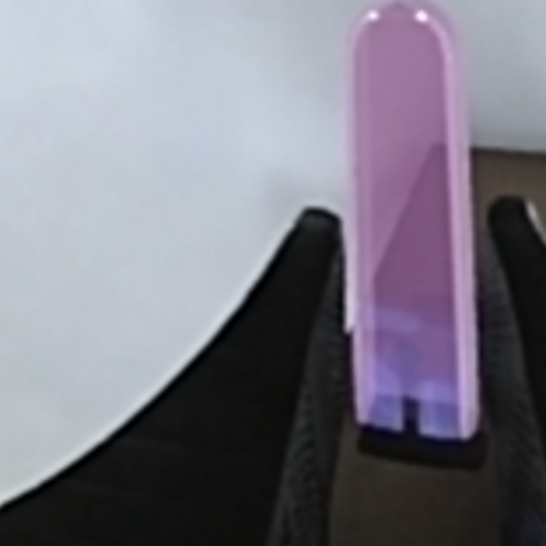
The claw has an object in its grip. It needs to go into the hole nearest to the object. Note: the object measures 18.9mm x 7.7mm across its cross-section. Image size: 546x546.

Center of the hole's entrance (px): [423, 442]
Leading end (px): [417, 415]
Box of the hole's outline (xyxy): [356, 416, 489, 470]
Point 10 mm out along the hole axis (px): [422, 402]
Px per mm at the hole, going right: 6.2
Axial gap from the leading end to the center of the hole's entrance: 5.0 mm
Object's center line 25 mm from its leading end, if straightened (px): [413, 297]
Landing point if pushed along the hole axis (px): [417, 435]
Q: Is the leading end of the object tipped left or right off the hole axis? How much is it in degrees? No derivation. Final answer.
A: 0.1 degrees right
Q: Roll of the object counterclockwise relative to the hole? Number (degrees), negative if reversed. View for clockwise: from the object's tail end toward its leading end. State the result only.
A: -1.1
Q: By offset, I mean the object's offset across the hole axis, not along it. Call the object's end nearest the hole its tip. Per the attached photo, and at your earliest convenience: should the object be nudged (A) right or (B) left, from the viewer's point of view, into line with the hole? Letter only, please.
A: A
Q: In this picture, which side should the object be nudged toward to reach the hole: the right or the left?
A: It should be nudged toward the right.
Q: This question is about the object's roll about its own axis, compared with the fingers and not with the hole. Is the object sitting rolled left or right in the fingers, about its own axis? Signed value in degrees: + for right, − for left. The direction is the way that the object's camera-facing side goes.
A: -14.6
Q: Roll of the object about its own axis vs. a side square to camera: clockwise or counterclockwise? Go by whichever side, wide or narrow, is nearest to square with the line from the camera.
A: Clockwise
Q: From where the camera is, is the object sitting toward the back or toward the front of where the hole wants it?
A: back
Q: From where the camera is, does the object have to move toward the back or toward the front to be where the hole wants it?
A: front
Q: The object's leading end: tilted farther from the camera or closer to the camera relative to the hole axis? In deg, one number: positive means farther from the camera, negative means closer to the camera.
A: -1.4
